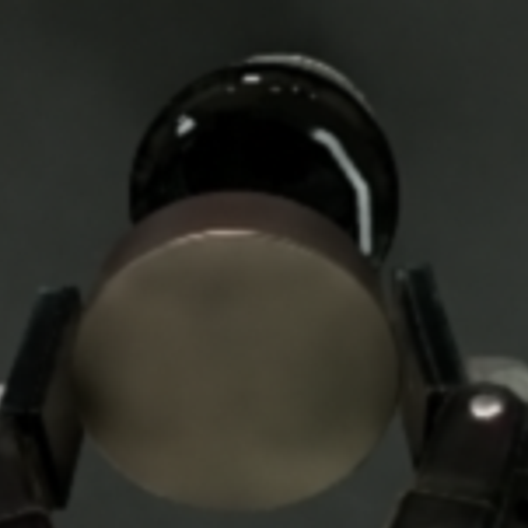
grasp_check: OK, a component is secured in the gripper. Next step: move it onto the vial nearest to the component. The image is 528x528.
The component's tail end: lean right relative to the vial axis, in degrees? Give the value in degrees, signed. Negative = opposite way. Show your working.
Leading end at (236, 332)
10 mm back along its center line: (235, 361)
If it were straight, that would be at (231, 350)
The difference has a component of 4.5 px right
At about 5.89 px/mm, that's 4.5 / 5.89 = 0.8 mm
Its tail end leans asin(0.8 / 10) = 5° that way, so its leading end points left
Answer: 5
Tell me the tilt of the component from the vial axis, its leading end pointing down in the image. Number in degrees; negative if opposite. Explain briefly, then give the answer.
Leading end at (236, 332)
10 mm back along its center line: (235, 361)
If it were straight, that would be at (231, 350)
The difference has a component of 10.6 px down in the image
At about 5.53 px/mm, that's 10.6 / 5.53 = 1.9 mm
Its tail end leans asin(1.9 / 10) = 11° that way, so its leading end points up in the image
Answer: -11
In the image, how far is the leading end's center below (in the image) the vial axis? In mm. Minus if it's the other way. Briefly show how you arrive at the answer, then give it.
Leading end at (236, 332), vial at (253, 225)
Gap along the axis ≈ 25.2 mm
Pushed straight on, it lands at (248, 293)
Its miss has a component of 68.2 px down in the image
Scale that way ≈ 4.76 px/mm
Offset = 68.2 / 4.76 = 14.3 mm
Answer: 14.3
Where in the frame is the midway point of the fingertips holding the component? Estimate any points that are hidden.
(237, 308)
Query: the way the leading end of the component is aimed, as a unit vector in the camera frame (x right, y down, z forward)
[0.03, -0.37, 0.93]
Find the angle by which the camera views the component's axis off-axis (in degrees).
30 degrees
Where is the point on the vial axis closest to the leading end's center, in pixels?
(242, 254)
